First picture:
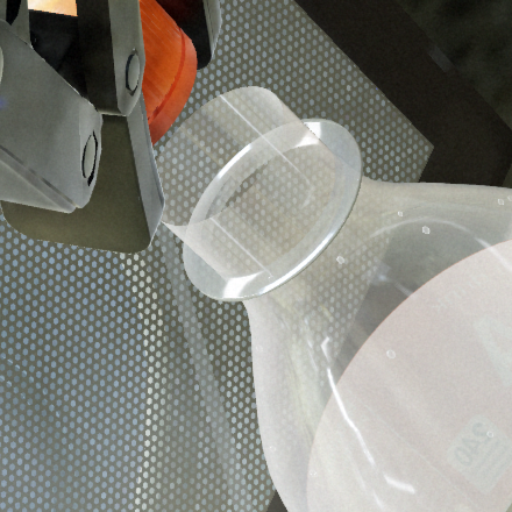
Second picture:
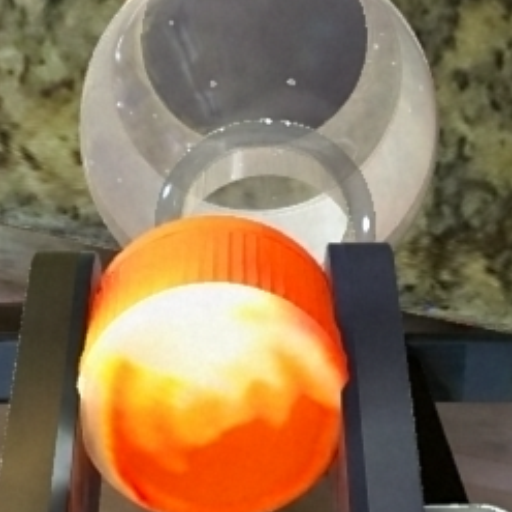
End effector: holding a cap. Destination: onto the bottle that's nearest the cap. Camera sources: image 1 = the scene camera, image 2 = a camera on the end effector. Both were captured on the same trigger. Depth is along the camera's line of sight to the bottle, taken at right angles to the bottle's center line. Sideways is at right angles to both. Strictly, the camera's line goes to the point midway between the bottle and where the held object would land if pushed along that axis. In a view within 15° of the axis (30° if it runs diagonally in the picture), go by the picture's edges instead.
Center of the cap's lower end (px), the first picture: (111, 106)
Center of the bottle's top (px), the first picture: (267, 205)
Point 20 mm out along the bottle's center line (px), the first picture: (186, 128)
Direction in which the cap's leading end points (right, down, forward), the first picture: [0.59, 0.57, 0.58]
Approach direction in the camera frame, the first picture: [0.64, 0.54, 0.55]
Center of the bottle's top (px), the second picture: (265, 229)
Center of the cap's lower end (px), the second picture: (214, 331)
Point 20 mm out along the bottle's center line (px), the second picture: (268, 283)
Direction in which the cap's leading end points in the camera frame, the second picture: [-0.05, -0.31, 0.95]
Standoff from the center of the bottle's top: 34.6 mm
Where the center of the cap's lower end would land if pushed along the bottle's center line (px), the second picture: (220, 228)
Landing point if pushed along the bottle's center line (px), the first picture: (255, 240)
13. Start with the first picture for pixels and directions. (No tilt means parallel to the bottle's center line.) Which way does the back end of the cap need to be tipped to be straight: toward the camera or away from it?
The back end needs to be tipped away from the camera.
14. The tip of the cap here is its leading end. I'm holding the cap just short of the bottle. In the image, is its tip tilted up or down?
Down
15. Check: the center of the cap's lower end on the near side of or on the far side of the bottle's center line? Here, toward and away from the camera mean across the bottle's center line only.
Near side
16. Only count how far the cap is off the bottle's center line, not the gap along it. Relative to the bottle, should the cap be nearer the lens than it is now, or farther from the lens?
Farther
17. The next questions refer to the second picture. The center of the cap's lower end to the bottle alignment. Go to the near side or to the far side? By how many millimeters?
0.2 mm to the far side
